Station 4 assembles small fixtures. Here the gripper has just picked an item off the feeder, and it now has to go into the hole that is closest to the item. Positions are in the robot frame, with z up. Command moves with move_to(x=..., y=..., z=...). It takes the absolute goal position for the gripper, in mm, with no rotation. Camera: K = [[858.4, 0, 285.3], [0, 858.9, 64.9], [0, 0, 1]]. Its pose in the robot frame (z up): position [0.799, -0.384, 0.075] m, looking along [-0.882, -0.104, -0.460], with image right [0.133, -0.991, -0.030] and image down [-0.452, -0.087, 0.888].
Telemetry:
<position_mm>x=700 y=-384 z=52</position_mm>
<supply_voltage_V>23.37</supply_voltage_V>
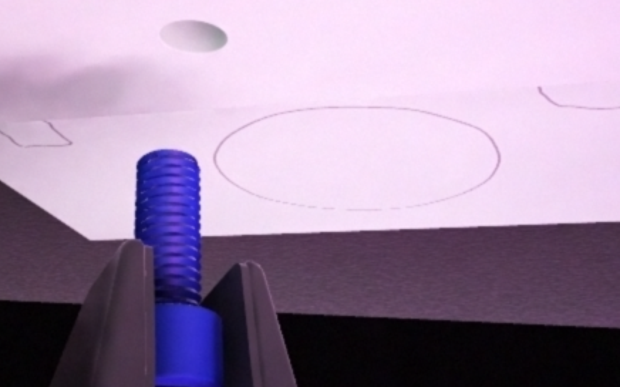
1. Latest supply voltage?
23.37 V
